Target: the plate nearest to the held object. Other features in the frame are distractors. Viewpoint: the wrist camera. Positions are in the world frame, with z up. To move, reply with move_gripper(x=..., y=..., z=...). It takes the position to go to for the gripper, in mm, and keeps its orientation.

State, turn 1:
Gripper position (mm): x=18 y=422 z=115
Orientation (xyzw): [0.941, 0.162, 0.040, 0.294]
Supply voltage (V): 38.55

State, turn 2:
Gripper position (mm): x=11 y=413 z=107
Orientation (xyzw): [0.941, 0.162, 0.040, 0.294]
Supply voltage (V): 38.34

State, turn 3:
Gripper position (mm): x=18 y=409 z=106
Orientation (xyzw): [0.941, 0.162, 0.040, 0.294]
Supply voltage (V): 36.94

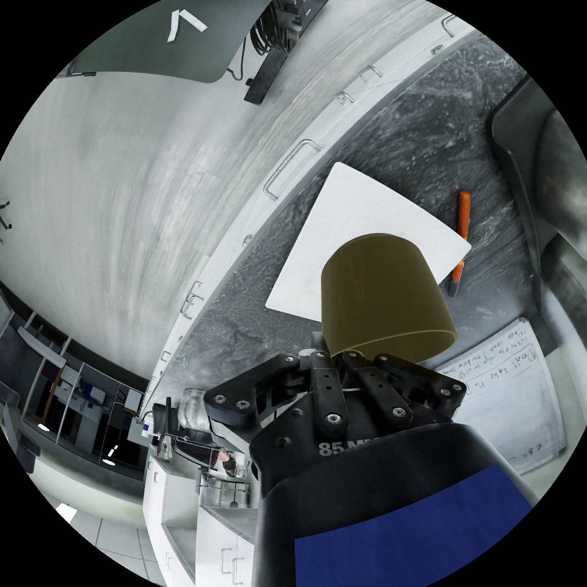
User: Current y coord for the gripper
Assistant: 409
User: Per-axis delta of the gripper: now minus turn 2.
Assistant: x=7 y=-4 z=-1
